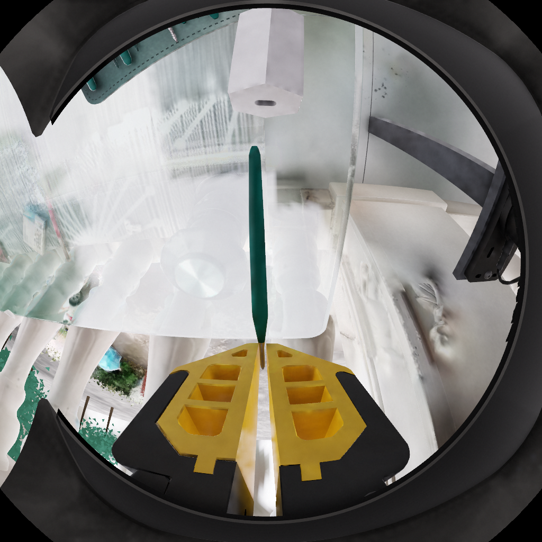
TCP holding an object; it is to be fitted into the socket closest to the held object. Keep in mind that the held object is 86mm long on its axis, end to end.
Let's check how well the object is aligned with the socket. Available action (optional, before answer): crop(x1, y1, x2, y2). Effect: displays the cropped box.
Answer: crop(170, 70, 380, 280)
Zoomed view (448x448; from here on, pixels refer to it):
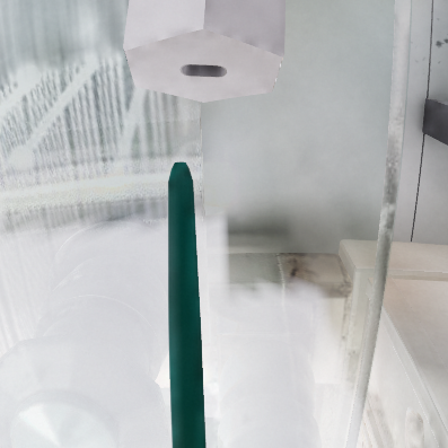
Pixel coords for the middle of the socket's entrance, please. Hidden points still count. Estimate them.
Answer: (203,70)
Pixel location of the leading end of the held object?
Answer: (180,162)
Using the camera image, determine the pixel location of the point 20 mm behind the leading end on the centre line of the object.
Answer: (184,293)
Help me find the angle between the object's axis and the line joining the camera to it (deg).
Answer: 79
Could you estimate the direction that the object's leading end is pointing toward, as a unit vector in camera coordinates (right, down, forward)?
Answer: [-0.03, -0.94, -0.33]
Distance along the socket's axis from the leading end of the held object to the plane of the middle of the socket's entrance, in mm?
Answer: 18.5 mm
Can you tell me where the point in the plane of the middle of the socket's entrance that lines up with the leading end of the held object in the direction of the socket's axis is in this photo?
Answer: (187,57)
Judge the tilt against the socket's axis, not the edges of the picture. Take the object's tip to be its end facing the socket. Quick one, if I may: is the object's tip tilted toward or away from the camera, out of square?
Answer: Toward
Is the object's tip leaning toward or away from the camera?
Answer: It's leaning toward the camera.
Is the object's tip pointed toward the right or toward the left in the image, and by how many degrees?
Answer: Toward the left, 5°
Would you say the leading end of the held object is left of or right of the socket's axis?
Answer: Left
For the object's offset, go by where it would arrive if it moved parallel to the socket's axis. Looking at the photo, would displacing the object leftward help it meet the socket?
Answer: No
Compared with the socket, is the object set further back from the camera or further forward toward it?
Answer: Further forward
